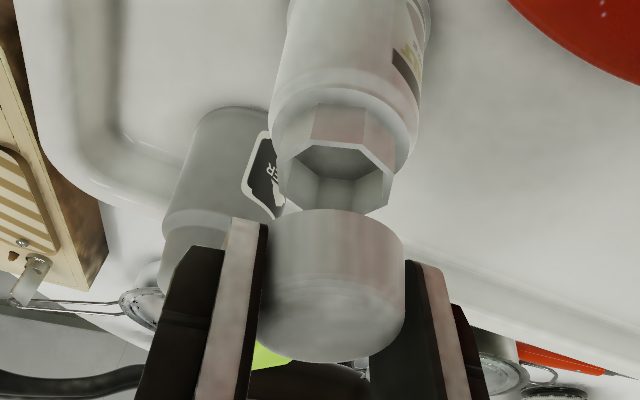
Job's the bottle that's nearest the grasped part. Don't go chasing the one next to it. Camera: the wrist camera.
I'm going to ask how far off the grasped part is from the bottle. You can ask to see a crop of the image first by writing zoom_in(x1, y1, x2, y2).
zoom_in(210, 100, 510, 400)
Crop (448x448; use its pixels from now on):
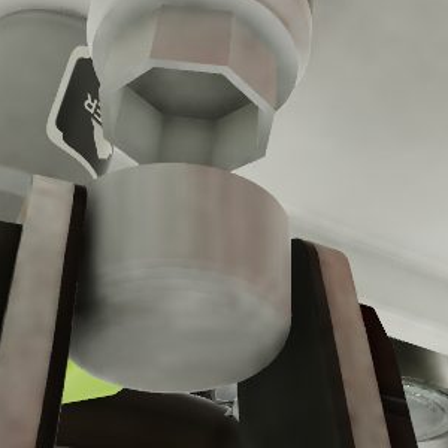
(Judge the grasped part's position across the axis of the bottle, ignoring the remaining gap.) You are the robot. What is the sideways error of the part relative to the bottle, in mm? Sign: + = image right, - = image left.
+0.6 mm
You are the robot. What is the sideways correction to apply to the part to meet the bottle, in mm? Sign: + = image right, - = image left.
-0.6 mm
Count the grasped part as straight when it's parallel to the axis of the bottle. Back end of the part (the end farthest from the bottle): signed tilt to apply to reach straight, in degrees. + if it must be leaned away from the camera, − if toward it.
5°
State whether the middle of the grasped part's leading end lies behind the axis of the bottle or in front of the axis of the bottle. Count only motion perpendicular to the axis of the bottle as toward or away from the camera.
behind
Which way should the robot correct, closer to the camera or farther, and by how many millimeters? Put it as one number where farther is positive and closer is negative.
-6.2 mm
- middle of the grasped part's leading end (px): (171,242)
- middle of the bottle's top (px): (184,125)
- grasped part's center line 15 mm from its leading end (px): (170,346)
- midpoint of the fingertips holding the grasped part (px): (166,249)
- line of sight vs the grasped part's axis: 55 deg
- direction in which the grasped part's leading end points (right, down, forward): [0.01, -0.73, 0.69]
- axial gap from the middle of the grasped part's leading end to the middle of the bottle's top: 15.8 mm
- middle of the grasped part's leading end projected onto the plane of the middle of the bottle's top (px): (184,152)
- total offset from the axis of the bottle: 6.2 mm
